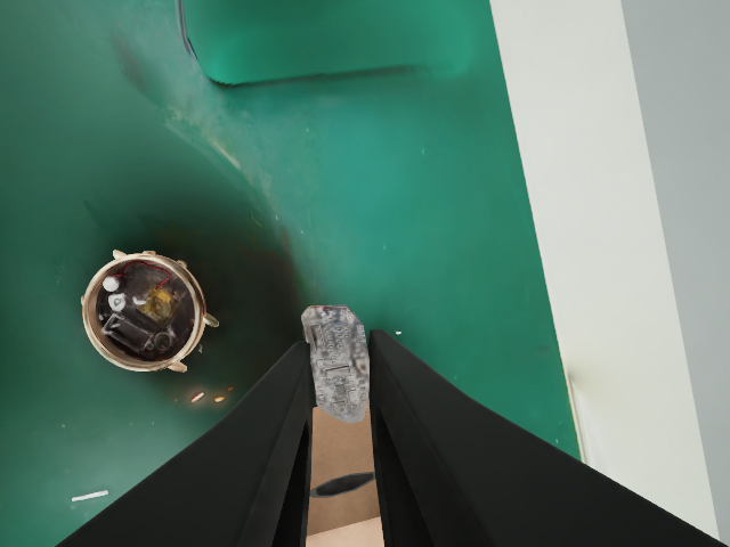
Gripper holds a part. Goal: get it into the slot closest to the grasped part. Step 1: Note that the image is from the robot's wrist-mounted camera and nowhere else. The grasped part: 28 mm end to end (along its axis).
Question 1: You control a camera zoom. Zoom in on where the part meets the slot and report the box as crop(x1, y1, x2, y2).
crop(260, 227, 580, 547)
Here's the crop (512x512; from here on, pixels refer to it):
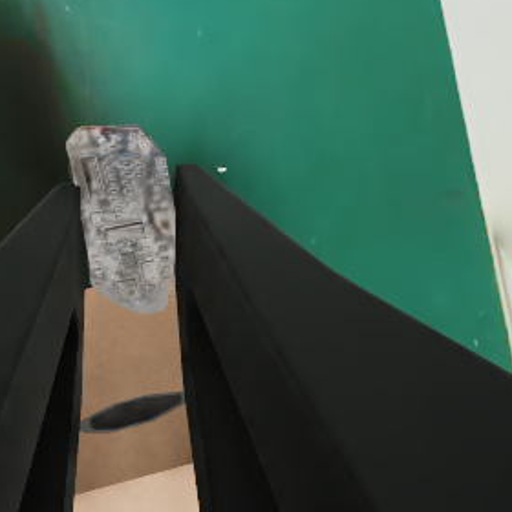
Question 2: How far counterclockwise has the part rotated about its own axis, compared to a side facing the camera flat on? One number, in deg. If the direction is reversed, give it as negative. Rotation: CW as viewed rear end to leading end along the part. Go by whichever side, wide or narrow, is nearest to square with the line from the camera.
-6.9
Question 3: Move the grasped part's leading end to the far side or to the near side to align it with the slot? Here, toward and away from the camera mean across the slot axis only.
Far side
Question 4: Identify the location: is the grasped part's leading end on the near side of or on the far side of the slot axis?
Near side
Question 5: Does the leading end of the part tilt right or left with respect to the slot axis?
Left
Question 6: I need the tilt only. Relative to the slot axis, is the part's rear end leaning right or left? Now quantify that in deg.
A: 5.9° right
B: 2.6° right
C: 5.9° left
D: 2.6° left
A
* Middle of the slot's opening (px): [135, 411]
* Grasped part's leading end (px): [149, 311]
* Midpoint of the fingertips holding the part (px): [128, 215]
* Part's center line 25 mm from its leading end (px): [111, 148]
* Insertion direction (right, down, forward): [0.27, 0.90, 0.33]
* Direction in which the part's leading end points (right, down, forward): [0.17, 0.93, 0.33]
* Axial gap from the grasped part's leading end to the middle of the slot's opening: 20.5 mm
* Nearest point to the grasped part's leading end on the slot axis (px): [93, 309]
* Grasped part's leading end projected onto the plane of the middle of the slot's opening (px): [189, 418]
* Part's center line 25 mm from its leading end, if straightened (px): [90, 153]
